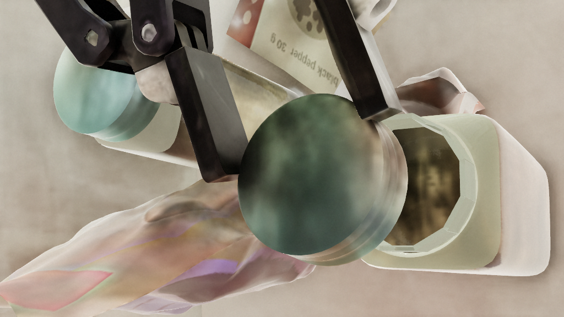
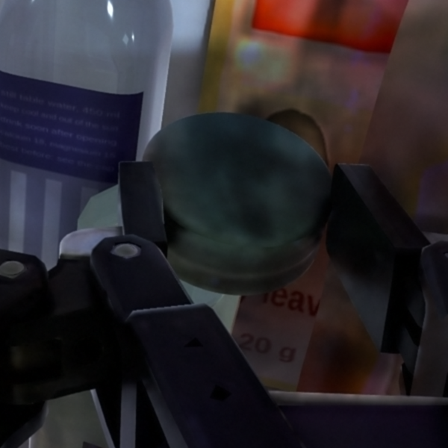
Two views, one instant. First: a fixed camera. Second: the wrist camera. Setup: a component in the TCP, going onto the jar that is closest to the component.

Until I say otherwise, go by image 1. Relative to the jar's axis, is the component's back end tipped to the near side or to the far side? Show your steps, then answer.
If it were straight, the component would be seen about 26° from end-on
It's seen about 31° from end-on
Its back end leans 31 - 26 = 5° to the far side, so its leading end points to the near side
Answer: Far side

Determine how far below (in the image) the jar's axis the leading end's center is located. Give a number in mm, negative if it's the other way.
+6.7

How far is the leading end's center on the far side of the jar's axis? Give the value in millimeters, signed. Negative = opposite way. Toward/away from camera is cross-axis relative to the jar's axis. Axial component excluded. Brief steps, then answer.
Image 1: leading end at [333, 186], jar at [395, 181]
Image 2: leading end at [224, 218], jar at [156, 227]
Let g be the gap along the axis, d the offset away from image 1's camera, and s the offset downward in image 1
s ≈ 6.7 mm
In image 1 it looks 15.7 mm out along the axis: 0.35 g + 0.94 d - 0.05 s = 15.7
In image 2 it looks 4.3 mm out along the axis: 0.78 g - 0.31 d + 0.54 s = 4.3
Solving: g = 6.7 mm, d = 14.6 mm
Answer: +14.6

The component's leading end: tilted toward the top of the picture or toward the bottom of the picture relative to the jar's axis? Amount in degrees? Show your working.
Leading end at [333, 186]
10 mm back along its center line: [316, 176]
If it were straight, that would be at [317, 181]
The difference has a component of 4.6 px toward the top of the picture
At about 3.75 px/mm, that's 4.6 / 3.75 = 1.2 mm
Its back end leans asin(1.2 / 10) = 7° that way, so its leading end points toward the bottom of the picture
Answer: Down, 7°

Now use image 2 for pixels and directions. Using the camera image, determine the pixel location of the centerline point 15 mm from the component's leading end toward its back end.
[235, 173]

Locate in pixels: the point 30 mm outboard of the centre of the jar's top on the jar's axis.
[169, 124]

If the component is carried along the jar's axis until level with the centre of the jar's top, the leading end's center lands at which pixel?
[220, 240]

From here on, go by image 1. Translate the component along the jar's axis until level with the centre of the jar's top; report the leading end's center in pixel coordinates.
[342, 188]

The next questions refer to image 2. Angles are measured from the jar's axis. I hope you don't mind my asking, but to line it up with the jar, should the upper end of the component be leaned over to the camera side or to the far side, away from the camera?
Far side

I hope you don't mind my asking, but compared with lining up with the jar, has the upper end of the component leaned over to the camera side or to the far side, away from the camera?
Camera side

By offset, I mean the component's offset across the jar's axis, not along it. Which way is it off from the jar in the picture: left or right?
Right
